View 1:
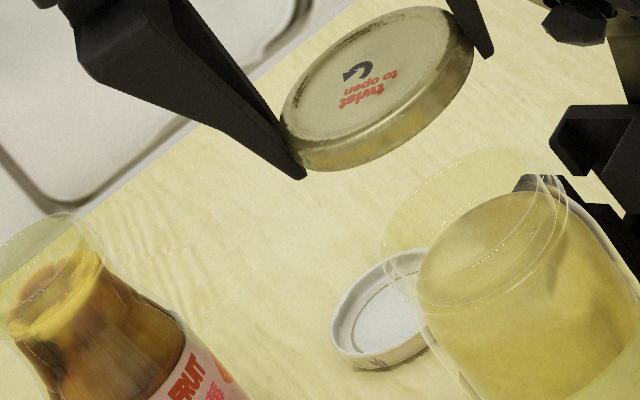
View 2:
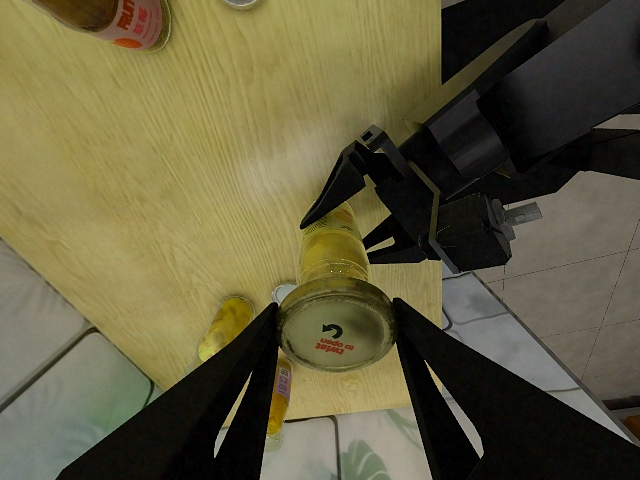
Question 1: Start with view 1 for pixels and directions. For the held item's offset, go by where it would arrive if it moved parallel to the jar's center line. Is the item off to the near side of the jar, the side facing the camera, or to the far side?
far
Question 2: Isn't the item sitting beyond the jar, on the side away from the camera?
Yes
